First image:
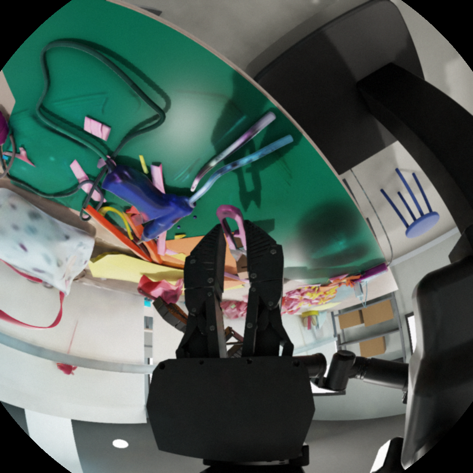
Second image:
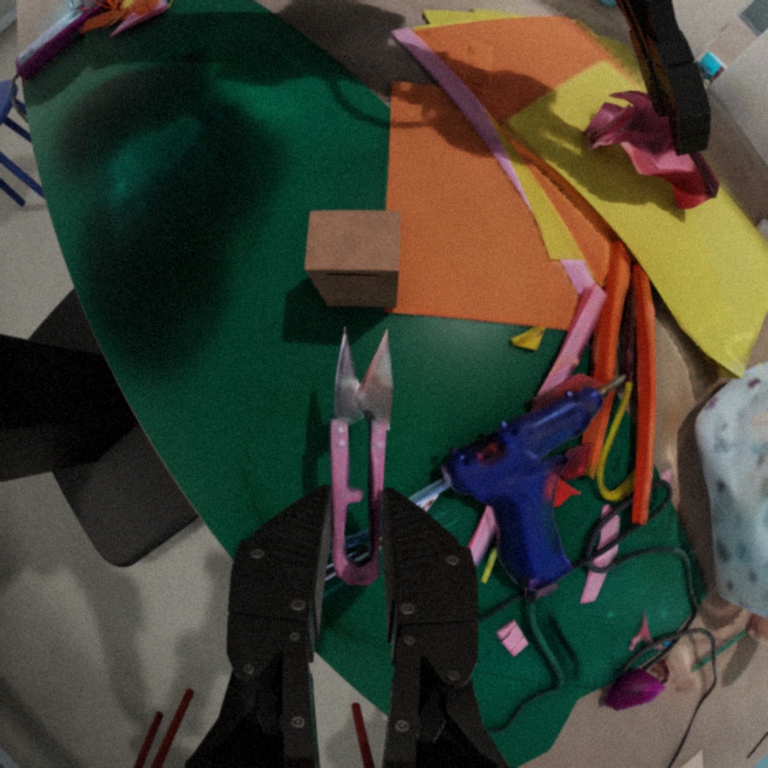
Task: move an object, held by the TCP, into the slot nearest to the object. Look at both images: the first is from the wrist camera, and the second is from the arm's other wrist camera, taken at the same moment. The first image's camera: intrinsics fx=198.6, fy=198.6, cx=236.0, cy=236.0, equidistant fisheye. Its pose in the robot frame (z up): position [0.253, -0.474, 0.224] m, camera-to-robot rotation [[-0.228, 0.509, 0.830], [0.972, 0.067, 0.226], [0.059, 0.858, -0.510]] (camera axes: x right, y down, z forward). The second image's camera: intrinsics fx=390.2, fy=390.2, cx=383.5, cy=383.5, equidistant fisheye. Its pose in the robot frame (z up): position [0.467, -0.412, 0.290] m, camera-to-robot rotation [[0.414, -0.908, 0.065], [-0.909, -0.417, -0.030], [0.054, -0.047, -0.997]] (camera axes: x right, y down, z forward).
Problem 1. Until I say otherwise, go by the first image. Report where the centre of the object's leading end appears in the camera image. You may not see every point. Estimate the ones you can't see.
(243, 261)

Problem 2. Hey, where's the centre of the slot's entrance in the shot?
(250, 266)

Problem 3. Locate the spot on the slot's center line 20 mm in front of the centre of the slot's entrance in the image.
(248, 261)

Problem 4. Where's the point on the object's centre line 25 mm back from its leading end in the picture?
(241, 253)

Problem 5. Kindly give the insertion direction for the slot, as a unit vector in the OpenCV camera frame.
[0.16, 0.50, 0.85]

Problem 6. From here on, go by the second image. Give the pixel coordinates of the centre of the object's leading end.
(366, 327)

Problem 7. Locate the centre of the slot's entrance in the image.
(354, 274)

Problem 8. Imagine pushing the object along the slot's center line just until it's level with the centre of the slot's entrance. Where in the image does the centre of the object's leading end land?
(368, 274)

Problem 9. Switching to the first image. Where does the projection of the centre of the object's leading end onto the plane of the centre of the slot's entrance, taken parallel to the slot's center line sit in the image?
(246, 267)

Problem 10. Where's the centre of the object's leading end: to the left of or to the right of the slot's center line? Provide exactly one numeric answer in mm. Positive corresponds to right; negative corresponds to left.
-6.8

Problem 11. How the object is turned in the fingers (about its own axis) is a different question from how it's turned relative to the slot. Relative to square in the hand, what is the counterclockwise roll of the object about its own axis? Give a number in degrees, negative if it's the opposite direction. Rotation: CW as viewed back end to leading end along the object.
-7

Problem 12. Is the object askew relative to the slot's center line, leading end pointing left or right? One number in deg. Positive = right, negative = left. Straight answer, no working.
0
